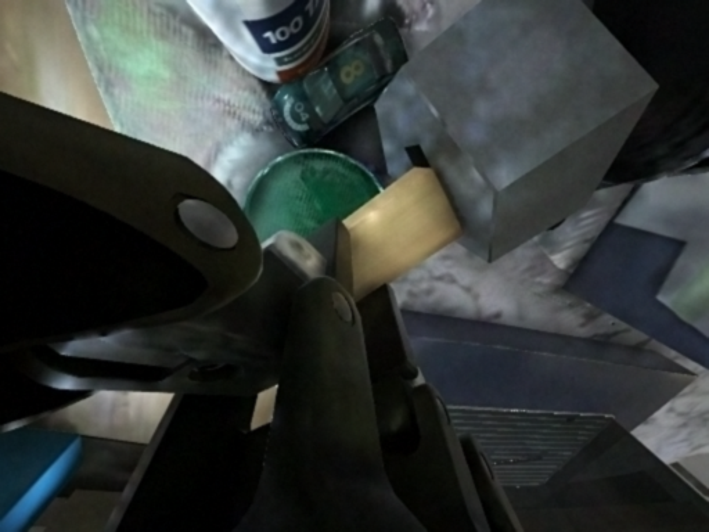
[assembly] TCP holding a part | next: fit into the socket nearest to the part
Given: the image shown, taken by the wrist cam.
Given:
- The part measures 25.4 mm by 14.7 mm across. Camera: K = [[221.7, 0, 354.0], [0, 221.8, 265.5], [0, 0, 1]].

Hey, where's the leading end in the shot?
x=439, y=199
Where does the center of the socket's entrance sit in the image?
x=428, y=180
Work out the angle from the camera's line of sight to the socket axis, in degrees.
74°
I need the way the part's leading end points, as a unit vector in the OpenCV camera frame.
[0.81, -0.56, -0.17]
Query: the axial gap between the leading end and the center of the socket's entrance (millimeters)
2 mm
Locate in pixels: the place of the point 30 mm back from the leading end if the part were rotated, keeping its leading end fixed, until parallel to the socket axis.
x=367, y=248
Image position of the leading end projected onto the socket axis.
x=424, y=183
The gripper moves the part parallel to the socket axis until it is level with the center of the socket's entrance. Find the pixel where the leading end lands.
x=444, y=196
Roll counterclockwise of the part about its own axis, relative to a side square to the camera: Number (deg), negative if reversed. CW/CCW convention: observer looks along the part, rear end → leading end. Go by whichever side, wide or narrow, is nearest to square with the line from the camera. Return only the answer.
-24
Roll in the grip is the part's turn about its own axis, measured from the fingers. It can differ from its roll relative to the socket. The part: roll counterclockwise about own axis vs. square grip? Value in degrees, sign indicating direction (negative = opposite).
3
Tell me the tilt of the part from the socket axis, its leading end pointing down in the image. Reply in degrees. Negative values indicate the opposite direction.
-1
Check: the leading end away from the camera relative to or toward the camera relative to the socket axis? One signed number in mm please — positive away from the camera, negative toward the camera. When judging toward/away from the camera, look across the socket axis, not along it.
-6
